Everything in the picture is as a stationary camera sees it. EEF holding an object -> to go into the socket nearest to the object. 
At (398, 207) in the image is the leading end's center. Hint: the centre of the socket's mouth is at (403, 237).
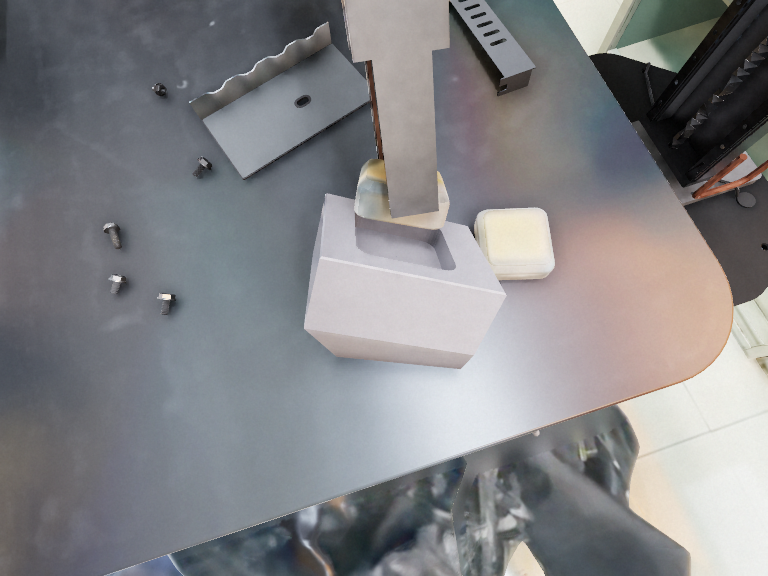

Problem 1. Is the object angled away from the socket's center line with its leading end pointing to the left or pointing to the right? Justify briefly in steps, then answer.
Leading end at (398, 207)
10 mm back along its center line: (403, 182)
If it were straight, that would be at (406, 183)
The difference has a component of 2.7 px to the left
At about 2.64 px/mm, that's 2.7 / 2.64 = 1.0 mm
Its tail end leans asin(1.0 / 10) = 6° that way, so its leading end points to the right
=> right
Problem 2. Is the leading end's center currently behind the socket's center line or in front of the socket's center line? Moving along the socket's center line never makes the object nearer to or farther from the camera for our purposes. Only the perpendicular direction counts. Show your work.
Leading end at (398, 207), socket at (403, 237)
Gap along the axis ≈ 3.0 mm
Pushed straight in, it lands at (396, 214)
Its miss has a component of 19.9 px away from the viewer
Scale that way ≈ 1.05 px/mm
Offset = 19.9 / 1.05 = 19.0 mm
=> behind
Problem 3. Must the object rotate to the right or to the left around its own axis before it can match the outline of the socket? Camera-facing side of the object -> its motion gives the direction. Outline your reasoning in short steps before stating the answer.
Across its leading end, its midline runs from (356, 199) to (440, 214)
Matched to the socket, that would run from (355, 201) to (439, 212)
So it's rolled about 6° to the left
=> right
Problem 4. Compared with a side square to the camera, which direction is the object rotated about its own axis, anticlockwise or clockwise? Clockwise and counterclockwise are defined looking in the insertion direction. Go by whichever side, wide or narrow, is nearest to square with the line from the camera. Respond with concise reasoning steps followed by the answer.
Across its leading end, its midline runs from (356, 199) to (440, 214)
Square to the camera, that would run from (356, 198) to (440, 216)
So it's rolled about 5° anticlockwise
=> anticlockwise
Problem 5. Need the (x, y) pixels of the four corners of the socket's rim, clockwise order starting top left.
(353, 206), (439, 226), (459, 273), (356, 251)
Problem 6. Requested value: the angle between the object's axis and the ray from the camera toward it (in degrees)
69°
